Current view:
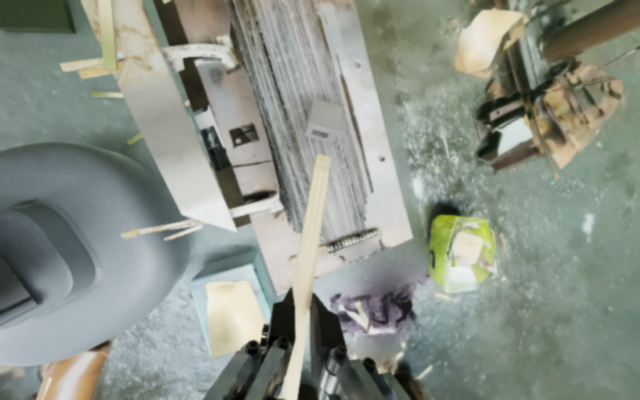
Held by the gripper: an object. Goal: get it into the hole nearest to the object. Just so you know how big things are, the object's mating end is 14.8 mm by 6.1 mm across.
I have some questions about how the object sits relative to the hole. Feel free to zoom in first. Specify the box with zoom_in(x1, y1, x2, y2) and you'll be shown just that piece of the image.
zoom_in(250, 80, 400, 230)
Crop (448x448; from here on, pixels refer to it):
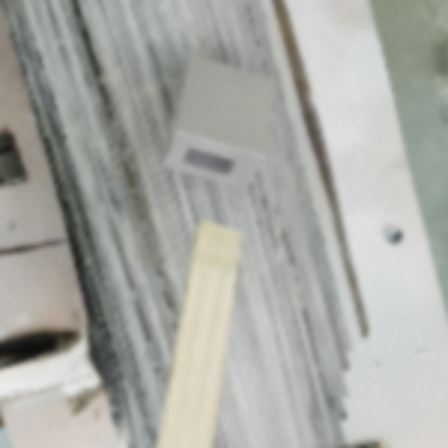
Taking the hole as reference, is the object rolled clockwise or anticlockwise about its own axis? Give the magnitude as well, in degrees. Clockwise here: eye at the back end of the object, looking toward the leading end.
Hard to tell from this view: somewhere between 18.0° clockwise and 12.0° anticlockwise. A closer look or another angle would help.
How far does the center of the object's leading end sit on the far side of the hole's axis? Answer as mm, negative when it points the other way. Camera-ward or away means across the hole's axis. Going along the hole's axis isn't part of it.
-13.9
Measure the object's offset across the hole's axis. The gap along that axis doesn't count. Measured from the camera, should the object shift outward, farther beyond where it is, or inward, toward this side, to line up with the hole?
Outward
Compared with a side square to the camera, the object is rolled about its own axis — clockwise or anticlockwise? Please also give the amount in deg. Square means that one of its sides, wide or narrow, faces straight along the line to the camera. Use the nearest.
Can't tell exactly from this view: probably between 29.0° clockwise and 2.0° anticlockwise. I'd look again from closer, or from another side.
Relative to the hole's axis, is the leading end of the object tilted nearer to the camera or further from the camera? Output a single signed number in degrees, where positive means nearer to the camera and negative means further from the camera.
-12.0
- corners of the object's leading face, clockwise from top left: (199, 219), (241, 230), (236, 241), (195, 230)
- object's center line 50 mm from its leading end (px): (197, 356)
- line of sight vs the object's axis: 48.9°
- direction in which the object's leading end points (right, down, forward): [0.13, -0.85, 0.51]
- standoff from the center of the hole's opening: 35.5 mm
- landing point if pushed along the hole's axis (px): (232, 142)
